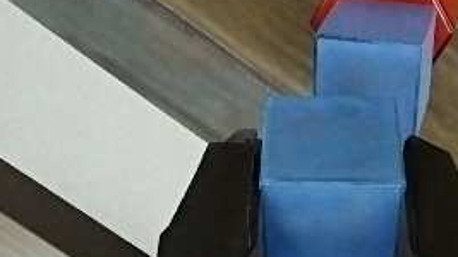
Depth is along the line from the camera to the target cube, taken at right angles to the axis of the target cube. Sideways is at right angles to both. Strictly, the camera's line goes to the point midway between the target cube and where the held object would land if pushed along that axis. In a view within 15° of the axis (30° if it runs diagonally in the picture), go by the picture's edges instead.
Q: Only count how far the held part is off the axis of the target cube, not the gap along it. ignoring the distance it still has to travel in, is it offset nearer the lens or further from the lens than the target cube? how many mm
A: further from the lens, 3 mm
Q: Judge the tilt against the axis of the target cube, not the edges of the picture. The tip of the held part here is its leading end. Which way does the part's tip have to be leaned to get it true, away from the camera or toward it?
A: Away
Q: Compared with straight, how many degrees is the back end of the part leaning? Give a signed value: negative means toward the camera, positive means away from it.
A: +4°
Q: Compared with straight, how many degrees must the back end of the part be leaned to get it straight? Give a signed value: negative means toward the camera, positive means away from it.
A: -4°
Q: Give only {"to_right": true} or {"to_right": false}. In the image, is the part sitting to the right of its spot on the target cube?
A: {"to_right": false}
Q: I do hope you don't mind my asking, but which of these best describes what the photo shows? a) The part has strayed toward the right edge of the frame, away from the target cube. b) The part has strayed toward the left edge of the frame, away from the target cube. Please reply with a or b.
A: b
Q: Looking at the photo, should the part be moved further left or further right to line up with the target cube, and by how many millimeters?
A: Further right, 2 mm
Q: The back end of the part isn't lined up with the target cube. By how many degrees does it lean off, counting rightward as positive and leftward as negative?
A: +16°
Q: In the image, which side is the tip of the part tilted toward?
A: Left
